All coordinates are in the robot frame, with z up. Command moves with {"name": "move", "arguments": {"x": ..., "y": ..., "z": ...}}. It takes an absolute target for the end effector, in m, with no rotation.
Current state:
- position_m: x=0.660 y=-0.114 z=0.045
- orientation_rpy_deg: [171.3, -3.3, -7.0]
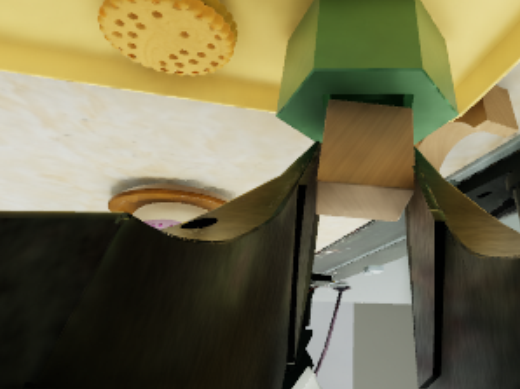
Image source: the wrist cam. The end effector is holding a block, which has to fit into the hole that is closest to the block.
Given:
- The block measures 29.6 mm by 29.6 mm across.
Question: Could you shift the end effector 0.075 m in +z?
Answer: {"name": "move", "arguments": {"x": 0.660, "y": -0.114, "z": 0.120}}
